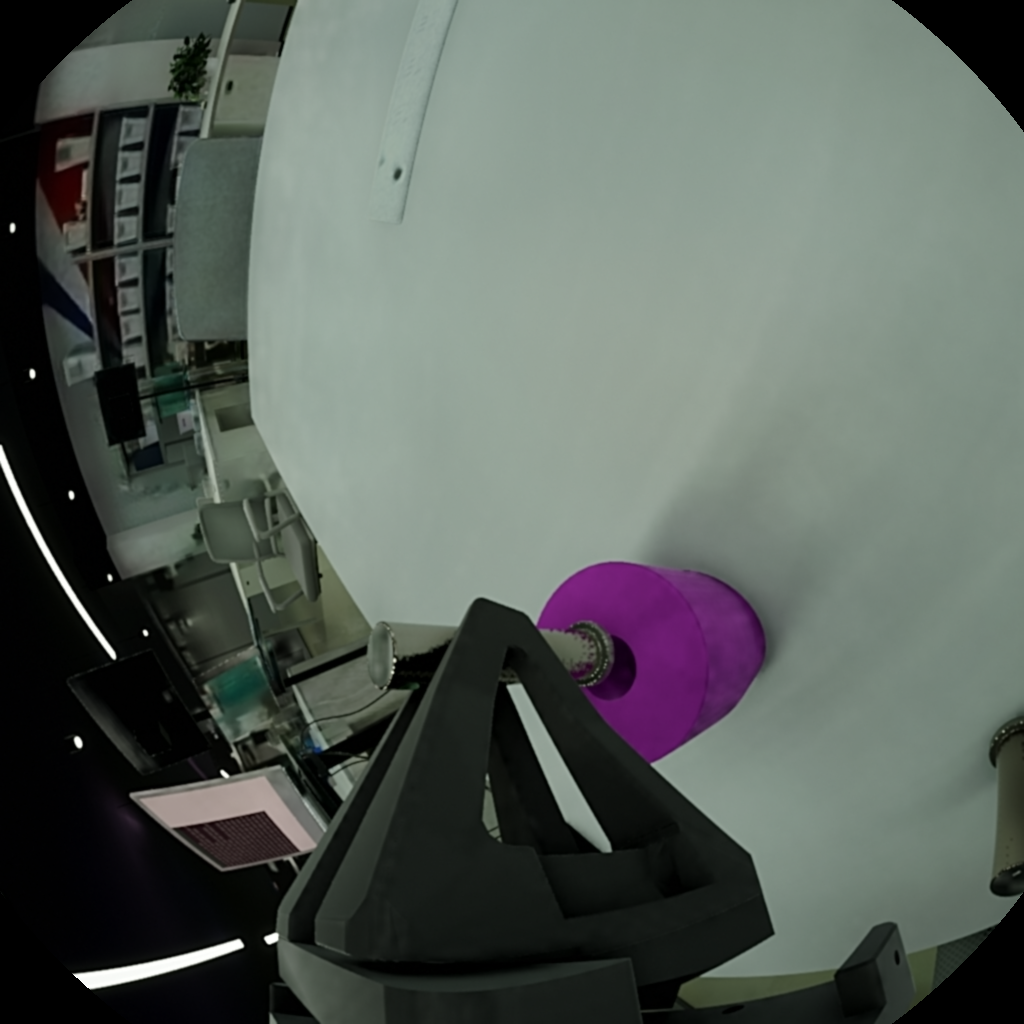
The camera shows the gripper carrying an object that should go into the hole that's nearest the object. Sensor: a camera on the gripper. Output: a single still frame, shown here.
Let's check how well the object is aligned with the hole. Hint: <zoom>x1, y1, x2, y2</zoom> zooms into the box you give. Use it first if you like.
<zoom>360, 530, 730, 900</zoom>
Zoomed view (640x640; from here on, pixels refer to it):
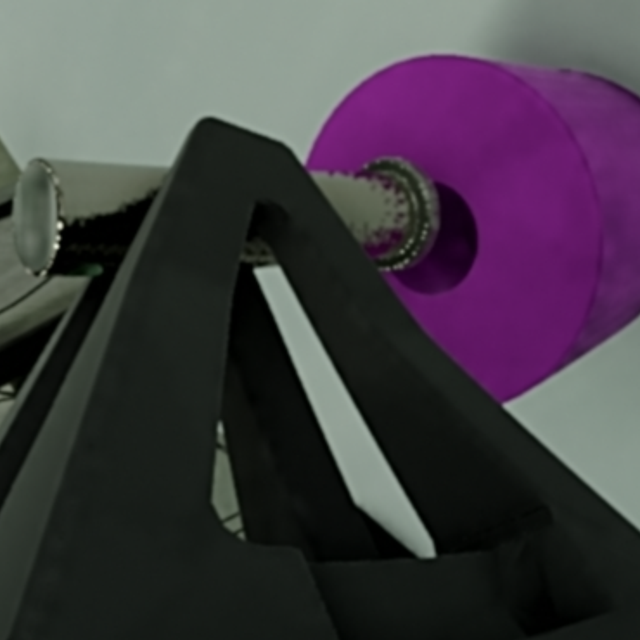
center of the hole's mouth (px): (427, 238)
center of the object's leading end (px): (396, 213)
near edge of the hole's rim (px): (477, 230)
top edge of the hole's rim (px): (418, 181)
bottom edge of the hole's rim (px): (435, 295)
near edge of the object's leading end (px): (441, 205)
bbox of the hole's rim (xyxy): [380, 180, 477, 295]
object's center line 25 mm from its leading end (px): (286, 218)
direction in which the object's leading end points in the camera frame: [0.76, 0.19, 0.62]
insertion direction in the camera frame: [0.72, 0.17, 0.67]

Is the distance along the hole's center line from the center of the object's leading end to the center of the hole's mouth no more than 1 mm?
no
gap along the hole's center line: 17.6 mm
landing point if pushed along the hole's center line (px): (451, 206)

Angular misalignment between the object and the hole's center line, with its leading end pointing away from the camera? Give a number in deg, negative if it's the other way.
-3

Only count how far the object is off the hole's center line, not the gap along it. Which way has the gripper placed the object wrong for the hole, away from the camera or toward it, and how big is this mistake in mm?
Toward the camera, 6.4 mm.

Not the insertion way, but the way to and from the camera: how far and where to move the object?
6.4 mm farther from the camera

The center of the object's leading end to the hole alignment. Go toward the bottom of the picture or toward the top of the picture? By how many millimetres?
down, 5.3 mm

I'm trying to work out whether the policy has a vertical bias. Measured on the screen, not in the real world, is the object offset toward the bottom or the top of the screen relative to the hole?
Top

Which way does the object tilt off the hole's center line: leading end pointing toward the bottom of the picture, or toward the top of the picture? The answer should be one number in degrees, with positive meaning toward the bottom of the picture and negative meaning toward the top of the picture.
3

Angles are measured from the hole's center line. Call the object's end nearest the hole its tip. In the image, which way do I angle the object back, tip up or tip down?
Tip up
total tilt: 4 degrees
